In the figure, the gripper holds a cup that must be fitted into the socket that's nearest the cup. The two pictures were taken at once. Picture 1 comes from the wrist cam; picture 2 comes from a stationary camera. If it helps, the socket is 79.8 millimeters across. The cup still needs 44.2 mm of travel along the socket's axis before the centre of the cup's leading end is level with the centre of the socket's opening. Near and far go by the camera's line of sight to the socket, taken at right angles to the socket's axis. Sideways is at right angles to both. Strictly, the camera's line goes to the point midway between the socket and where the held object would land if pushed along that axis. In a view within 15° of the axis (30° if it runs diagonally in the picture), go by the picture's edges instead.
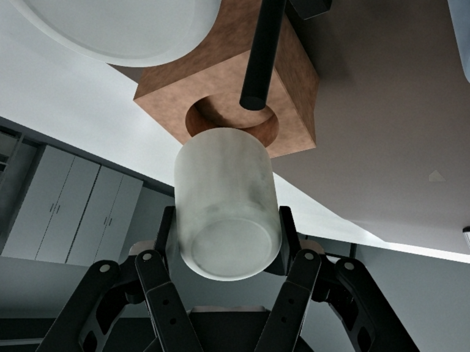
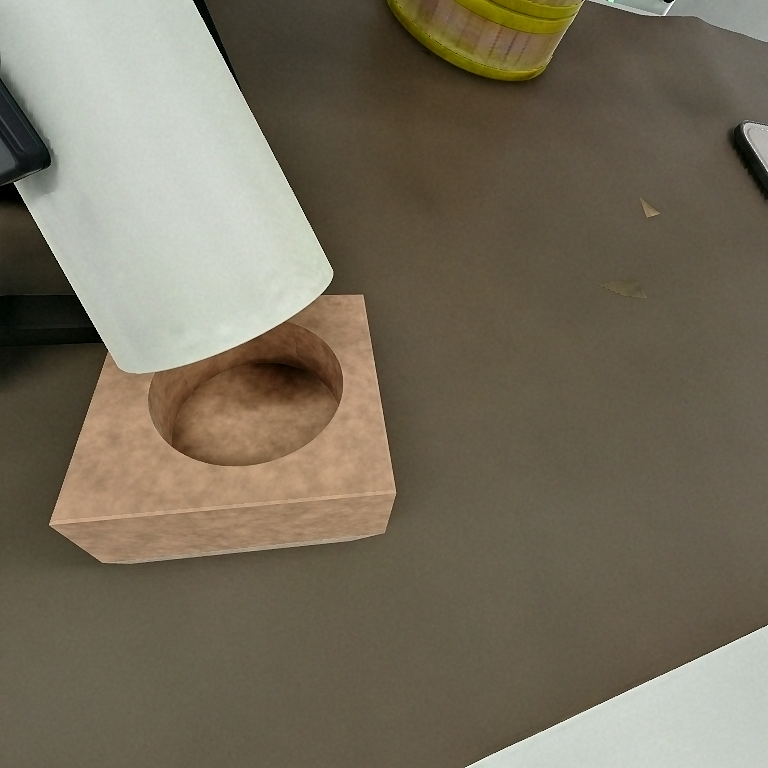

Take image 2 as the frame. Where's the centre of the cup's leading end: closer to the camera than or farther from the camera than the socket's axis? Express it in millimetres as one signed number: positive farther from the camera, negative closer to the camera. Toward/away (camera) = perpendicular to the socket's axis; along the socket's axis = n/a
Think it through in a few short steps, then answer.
Image 2: leading end at (229, 310), socket at (249, 382)
Image 1: leading end at (223, 172), socket at (232, 128)
Let g be the gap along the axis, d the offset away from image 2's camera, and s the offset to the right in image 2
s ≈ -1.1 mm
In image 2 it looks 25.4 mm out along the axis: 0.64 g + 0.77 d = 25.4
In image 1 it looks 35.2 mm out along the axis: 0.77 g - 0.46 d + 0.44 s = 35.2
Solving: g = 44.1 mm, d = -3.7 mm
Final answer: -3.7

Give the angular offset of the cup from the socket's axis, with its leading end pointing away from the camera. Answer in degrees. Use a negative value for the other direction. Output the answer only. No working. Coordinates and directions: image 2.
-26

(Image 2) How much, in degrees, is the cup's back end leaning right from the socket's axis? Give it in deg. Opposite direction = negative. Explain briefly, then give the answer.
Leading end at (229, 310)
50 mm back along its center line: (144, 152)
If it were straight, that would be at (192, 160)
The difference has a component of 49.8 px left
At about 4.05 px/mm, that's 49.8 / 4.05 = 12.3 mm
Its back end leans asin(12.3 / 50) = 14° that way, so its leading end points right
Final answer: -14

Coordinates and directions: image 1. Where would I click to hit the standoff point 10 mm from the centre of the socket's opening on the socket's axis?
(231, 137)

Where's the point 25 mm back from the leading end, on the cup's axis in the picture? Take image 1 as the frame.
(225, 190)

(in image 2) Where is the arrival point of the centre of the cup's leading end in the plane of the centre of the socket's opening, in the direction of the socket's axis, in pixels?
(248, 389)

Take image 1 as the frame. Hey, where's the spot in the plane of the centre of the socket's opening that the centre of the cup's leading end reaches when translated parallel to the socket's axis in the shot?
(228, 129)
